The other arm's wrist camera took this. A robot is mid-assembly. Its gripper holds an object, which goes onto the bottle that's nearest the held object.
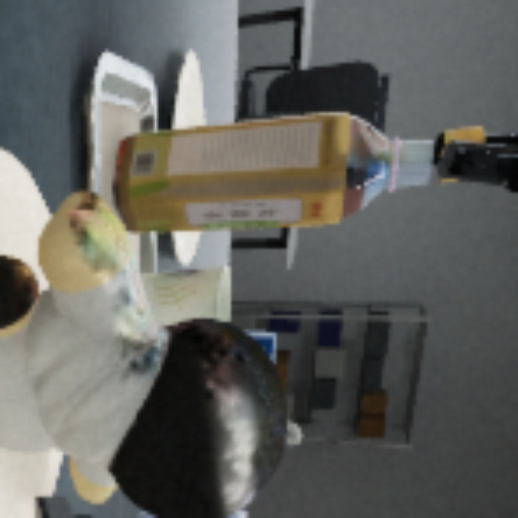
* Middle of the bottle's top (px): (429, 162)
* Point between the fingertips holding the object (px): (449, 154)
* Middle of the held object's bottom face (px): (441, 157)
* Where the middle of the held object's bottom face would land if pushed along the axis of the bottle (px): (428, 158)

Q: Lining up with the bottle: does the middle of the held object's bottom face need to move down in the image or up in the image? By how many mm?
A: 2.4 mm down
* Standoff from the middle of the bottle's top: 7.7 mm
